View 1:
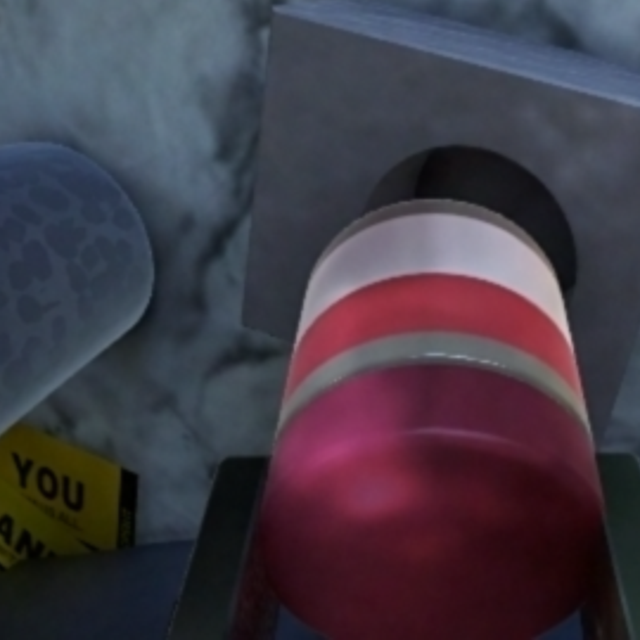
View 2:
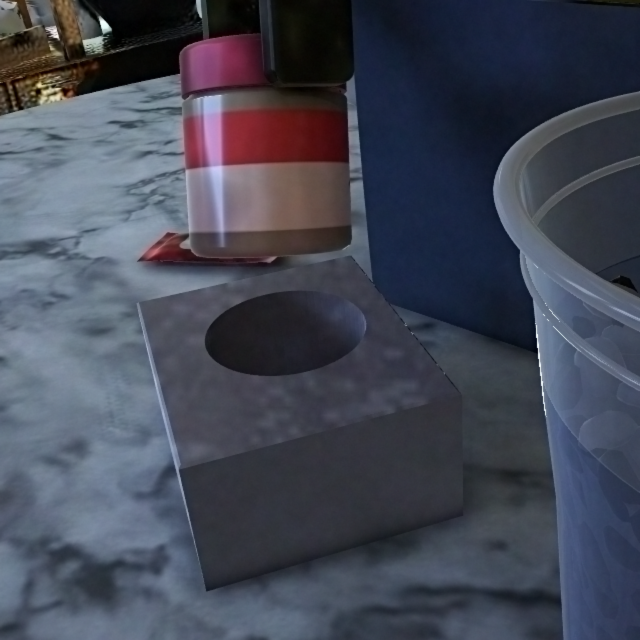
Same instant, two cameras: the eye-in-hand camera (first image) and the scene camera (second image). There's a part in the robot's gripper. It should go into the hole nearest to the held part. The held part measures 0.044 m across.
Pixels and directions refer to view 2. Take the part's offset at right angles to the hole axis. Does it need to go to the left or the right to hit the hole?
right
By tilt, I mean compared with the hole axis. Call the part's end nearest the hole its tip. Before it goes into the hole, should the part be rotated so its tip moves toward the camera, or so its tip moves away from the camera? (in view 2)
It should be rotated so its tip moves away from the camera.
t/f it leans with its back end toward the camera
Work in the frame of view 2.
false
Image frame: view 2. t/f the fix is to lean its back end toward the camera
true
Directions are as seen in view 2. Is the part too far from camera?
Yes
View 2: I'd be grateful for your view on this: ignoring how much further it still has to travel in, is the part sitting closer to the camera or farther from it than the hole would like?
farther
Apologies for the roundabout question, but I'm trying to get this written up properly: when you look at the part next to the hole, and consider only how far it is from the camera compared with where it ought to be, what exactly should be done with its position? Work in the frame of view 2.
Move it closer to the camera
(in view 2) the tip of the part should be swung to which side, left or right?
right
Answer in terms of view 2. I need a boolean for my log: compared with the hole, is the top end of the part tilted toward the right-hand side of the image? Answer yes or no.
yes
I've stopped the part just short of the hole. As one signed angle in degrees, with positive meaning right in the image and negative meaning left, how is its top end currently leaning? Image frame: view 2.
5°
